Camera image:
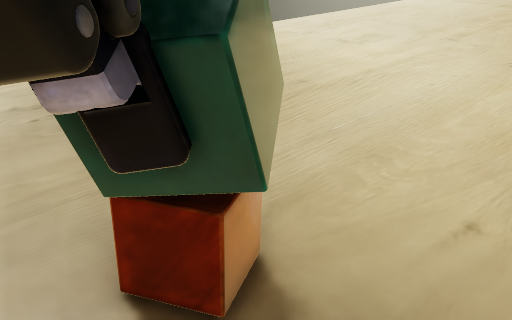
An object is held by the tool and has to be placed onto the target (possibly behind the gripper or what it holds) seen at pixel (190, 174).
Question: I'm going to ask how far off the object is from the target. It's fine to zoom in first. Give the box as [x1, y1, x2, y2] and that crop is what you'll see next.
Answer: [60, 20, 360, 320]
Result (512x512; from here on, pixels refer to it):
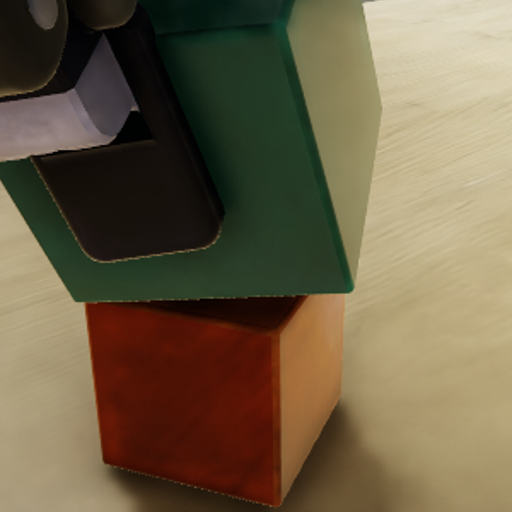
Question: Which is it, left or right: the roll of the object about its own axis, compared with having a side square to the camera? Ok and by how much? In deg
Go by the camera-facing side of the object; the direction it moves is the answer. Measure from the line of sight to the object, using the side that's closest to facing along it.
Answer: 25° left
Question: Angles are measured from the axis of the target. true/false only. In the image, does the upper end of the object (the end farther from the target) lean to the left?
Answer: true
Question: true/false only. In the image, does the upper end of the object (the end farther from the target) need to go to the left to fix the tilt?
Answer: false
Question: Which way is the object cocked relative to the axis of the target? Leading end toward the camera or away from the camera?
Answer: away
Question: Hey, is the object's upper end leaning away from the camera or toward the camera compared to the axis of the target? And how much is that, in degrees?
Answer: 17° toward
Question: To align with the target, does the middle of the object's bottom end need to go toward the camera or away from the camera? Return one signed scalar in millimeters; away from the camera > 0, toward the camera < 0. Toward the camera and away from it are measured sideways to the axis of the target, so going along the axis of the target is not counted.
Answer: +0.5
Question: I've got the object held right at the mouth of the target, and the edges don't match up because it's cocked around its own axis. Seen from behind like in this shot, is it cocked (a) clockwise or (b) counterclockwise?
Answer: b
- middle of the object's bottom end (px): (239, 200)
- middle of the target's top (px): (222, 263)
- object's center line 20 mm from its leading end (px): (208, 115)
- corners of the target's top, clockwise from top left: (77, 293), (179, 211), (348, 237), (278, 331)
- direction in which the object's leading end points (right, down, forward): [0.19, 0.70, 0.68]
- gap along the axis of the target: 13.4 mm
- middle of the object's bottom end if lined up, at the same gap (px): (219, 200)
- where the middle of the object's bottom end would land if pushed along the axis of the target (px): (242, 263)
